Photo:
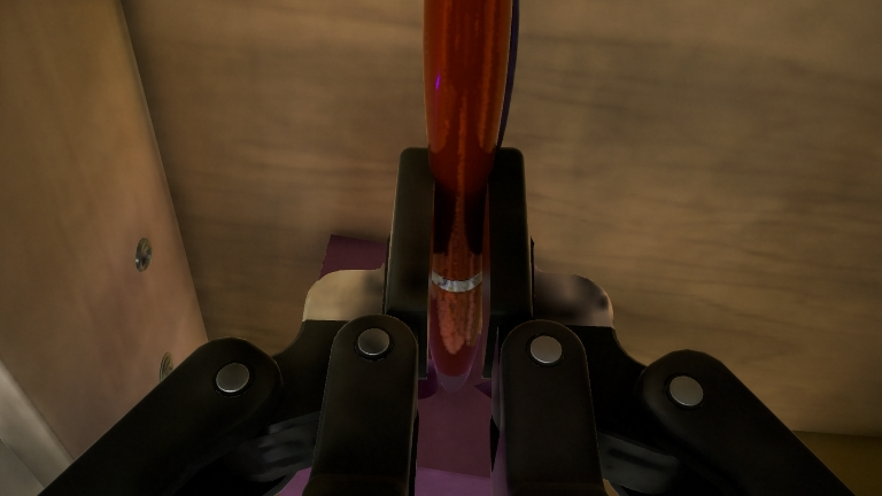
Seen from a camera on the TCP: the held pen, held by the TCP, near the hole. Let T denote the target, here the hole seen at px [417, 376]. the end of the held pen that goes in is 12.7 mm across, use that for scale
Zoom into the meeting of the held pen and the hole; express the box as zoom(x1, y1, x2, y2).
zoom(330, 280, 510, 460)
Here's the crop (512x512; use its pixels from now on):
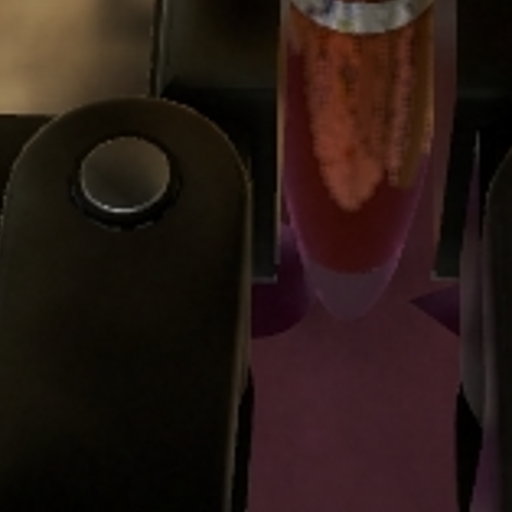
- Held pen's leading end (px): (347, 303)
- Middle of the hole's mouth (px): (250, 274)
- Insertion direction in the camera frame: [-0.12, 0.62, 0.78]
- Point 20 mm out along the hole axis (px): (272, 169)
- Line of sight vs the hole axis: 28.5°
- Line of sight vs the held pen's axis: 27.2°
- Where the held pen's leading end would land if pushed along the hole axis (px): (340, 327)
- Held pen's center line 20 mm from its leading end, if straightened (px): (378, 196)

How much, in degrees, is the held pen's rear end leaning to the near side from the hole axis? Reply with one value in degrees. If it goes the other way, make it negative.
+1.5

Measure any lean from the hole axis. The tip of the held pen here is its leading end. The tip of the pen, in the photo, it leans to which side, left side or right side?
right

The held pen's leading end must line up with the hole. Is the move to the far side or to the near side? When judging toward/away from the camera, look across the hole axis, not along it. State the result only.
Far side

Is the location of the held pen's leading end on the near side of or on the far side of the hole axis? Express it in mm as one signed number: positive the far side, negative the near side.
-3

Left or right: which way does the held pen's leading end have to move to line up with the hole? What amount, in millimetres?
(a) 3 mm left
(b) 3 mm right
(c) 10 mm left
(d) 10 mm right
c

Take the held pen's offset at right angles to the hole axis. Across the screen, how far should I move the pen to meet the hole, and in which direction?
10 mm to the left
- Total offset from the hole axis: 10 mm
